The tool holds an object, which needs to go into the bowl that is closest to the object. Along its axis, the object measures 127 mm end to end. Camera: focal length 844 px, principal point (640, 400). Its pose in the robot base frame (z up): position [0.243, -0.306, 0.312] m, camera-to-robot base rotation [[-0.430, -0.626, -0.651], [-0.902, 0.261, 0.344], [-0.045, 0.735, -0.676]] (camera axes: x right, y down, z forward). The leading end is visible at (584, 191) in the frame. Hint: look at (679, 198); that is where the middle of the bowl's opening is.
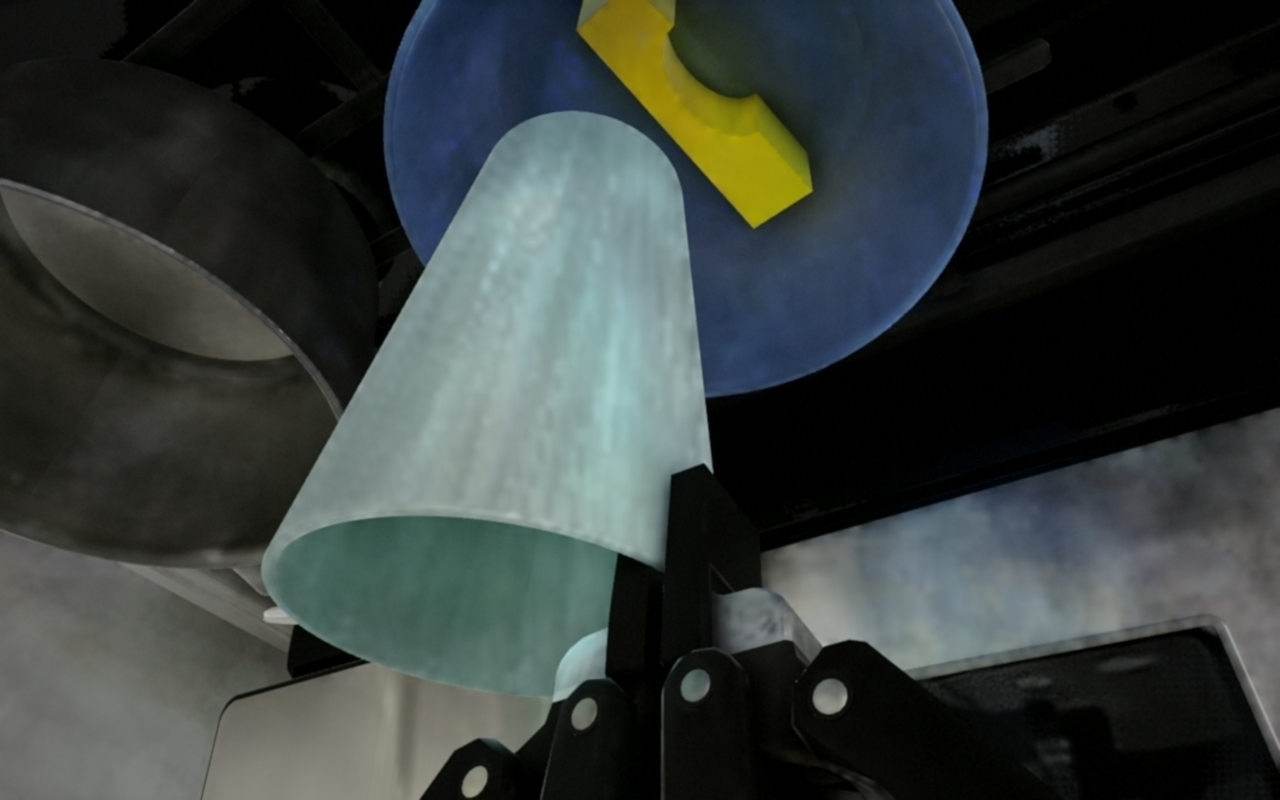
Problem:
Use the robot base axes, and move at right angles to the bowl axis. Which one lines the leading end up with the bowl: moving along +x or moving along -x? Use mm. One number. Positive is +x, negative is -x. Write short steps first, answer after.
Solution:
Move right ≈ 27.0 mm, along [-0.50, -0.86, 0.00]
Move farther from the camera ≈ 1.8 mm, along [-0.86, 0.50, 0.00]
x: 27.0 × -0.5 + 1.8 × -0.86 = -15.0 mm
Final answer: -15.0
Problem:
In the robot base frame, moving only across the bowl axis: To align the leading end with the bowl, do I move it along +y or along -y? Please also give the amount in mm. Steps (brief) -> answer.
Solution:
Move right ≈ 27.0 mm, along [-0.50, -0.86, 0.00]
Move farther from the camera ≈ 1.8 mm, along [-0.86, 0.50, 0.00]
y: 27.0 × -0.86 + 1.8 × 0.5 = -22.3 mm
Final answer: -y, 22.3 mm
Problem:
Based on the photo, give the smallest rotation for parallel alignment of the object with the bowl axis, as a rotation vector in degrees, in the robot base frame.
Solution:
[5, 4, 0]
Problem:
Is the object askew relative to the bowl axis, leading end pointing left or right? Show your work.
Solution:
Leading end at (584, 191)
50 mm back along its center line: (558, 324)
If it were straight, that would be at (565, 309)
The difference has a component of 7.5 px left
At about 4.11 px/mm, that's 7.5 / 4.11 = 1.8 mm
Its tail end leans asin(1.8 / 50) = 2° that way, so its leading end points right
Final answer: right
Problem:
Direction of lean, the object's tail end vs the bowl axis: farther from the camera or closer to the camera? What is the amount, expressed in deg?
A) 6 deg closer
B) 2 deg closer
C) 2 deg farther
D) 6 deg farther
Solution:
D
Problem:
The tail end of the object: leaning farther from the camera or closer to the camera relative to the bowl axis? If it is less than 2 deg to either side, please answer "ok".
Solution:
farther
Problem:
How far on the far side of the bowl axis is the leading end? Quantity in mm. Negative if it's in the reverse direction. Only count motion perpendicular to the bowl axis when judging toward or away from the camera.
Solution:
-1.8
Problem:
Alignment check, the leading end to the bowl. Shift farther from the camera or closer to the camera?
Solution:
farther
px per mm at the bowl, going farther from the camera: 3.0
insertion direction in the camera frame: [0.05, -0.74, 0.68]
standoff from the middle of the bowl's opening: 3.8 mm
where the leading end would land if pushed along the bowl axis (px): (585, 184)
